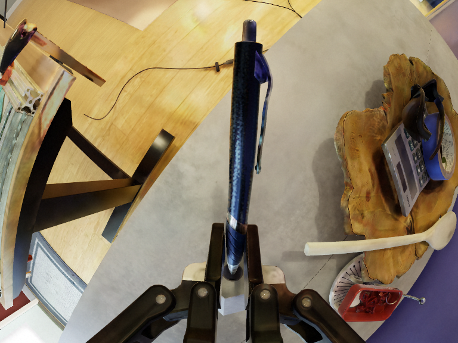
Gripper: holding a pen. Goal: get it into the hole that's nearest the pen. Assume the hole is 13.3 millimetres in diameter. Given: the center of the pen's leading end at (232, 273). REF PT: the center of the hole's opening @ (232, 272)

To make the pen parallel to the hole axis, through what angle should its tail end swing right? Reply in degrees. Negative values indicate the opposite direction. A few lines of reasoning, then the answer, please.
Leading end at (232, 273)
50 mm back along its center line: (237, 219)
If it were straight, that would be at (238, 228)
The difference has a component of 2.0 px left
At about 1.92 px/mm, that's 2.0 / 1.92 = 1.0 mm
Its tail end leans asin(1.0 / 50) = 1° that way, so its leading end points right
Answer: +1

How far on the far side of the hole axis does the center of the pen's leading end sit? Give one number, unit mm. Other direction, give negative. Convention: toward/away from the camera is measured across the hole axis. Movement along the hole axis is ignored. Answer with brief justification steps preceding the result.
Leading end at (232, 273), hole at (232, 272)
Gap along the axis ≈ 1.5 mm
Pushed straight in, it lands at (232, 274)
Its miss has a component of 1.9 px toward the camera
Scale that way ≈ 1.22 px/mm
Offset = 1.9 / 1.22 = 1.6 mm
Answer: -1.6

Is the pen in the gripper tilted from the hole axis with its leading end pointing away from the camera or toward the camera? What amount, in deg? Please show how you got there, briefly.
If it were straight, the pen would be seen about 27° from end-on
It's seen about 35° from end-on
Its tail end leans 35 - 27 = 8° away from the camera, so its leading end points toward the camera
Answer: toward, 8°

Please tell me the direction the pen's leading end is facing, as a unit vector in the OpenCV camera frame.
[-0.04, 0.89, 0.45]

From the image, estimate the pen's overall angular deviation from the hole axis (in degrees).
8°
